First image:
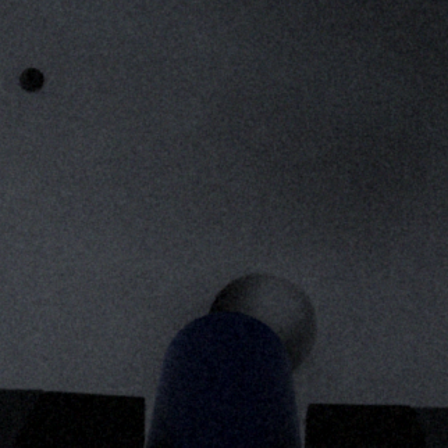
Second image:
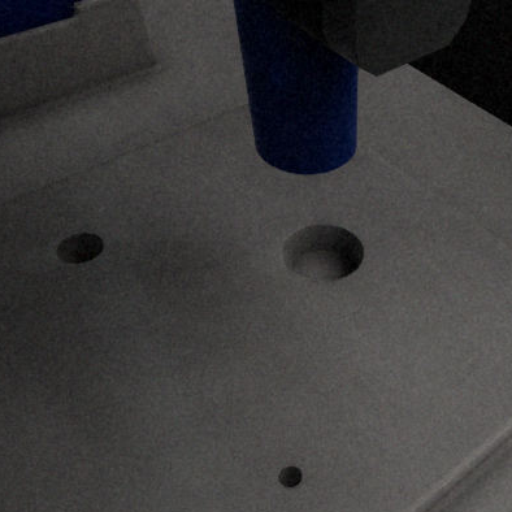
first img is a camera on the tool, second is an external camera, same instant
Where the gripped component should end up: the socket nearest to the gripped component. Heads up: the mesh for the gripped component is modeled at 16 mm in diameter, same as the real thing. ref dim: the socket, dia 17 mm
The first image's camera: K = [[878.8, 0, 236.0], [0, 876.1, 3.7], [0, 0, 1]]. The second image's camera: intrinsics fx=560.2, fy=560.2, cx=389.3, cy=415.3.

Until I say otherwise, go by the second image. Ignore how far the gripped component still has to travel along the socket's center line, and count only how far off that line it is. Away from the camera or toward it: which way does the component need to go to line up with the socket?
away
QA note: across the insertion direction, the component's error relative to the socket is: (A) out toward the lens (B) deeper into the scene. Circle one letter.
A
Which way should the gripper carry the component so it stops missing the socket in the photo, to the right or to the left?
It should carry it to the right.
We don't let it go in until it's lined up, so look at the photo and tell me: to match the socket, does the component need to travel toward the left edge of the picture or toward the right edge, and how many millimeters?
Toward the right edge, 1.7 mm
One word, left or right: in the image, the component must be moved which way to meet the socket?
right
